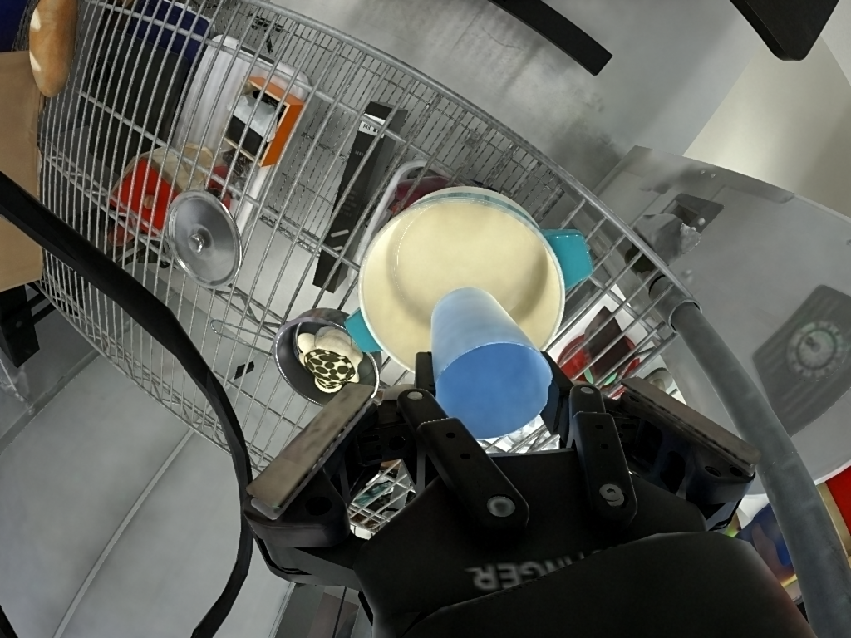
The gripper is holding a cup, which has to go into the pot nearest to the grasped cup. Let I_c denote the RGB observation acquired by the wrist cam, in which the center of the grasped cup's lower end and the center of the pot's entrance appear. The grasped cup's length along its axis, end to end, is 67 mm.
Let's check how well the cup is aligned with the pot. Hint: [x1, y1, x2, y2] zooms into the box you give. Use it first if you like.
[280, 20, 680, 420]
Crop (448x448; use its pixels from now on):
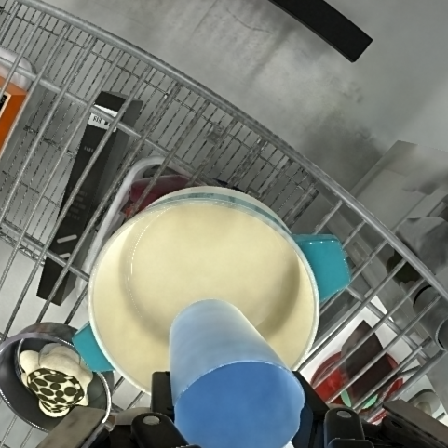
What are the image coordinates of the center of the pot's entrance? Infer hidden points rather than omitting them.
[200, 317]
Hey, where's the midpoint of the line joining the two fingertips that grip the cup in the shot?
[224, 391]
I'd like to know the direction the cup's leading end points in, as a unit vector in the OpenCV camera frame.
[-0.07, -0.45, 0.89]
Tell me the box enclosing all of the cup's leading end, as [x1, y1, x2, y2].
[169, 297, 246, 367]
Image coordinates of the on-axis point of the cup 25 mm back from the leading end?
[218, 360]
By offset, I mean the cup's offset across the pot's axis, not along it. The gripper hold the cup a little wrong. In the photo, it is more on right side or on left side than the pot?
Right side
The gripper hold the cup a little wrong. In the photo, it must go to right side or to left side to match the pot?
Left side
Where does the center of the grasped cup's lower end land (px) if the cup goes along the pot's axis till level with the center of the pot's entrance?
[210, 316]
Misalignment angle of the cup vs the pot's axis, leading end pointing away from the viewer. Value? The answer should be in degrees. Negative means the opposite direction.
+5
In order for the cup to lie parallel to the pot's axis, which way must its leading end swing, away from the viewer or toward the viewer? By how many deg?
5° toward
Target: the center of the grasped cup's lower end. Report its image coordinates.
[208, 334]
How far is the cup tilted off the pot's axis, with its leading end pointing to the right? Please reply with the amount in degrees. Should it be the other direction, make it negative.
-13
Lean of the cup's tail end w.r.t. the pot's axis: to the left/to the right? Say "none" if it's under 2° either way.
Right
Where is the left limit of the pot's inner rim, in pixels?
[90, 299]
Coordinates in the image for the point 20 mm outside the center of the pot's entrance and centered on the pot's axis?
[197, 337]
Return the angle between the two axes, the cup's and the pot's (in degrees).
14
